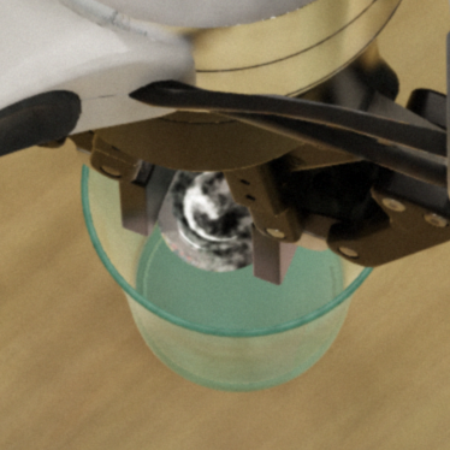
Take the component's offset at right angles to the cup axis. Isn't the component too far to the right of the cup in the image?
No
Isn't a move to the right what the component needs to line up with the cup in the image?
Yes
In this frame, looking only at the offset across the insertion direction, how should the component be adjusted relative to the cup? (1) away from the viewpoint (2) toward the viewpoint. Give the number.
1
